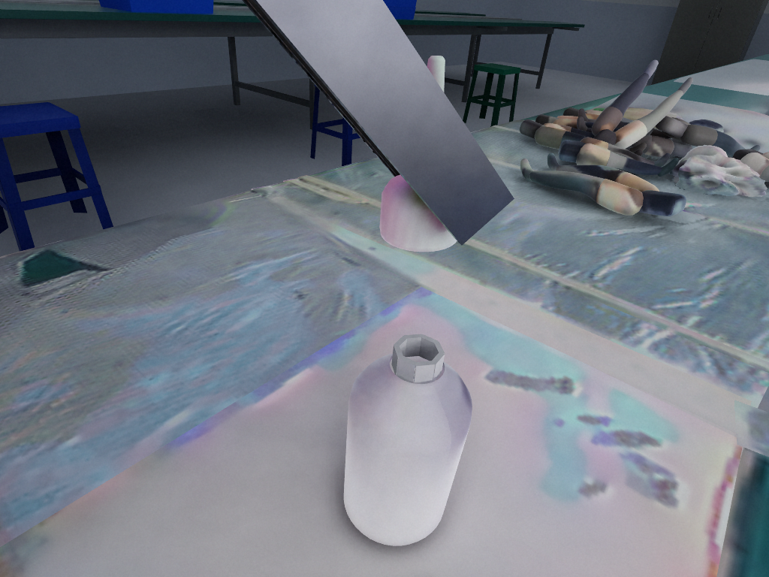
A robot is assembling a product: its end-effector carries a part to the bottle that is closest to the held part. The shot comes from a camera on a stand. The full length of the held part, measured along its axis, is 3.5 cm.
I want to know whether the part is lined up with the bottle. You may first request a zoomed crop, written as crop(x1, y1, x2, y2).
crop(270, 0, 730, 460)
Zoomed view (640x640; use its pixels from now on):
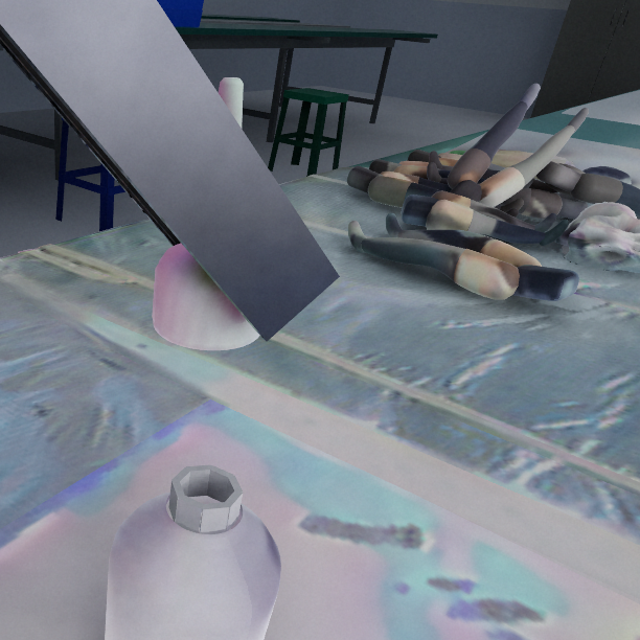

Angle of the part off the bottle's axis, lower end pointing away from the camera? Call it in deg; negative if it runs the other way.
+6.3

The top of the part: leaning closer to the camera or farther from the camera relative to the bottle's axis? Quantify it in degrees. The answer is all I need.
closer, 6.3°

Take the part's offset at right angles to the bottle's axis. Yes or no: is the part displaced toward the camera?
Yes
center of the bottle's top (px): [206, 486]
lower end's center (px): [206, 327]
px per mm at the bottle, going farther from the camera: 3.5
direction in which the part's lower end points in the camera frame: [-0.04, 0.79, 0.62]
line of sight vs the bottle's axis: 51.3°
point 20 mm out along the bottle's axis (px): [220, 389]
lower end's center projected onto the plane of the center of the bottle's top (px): [187, 487]
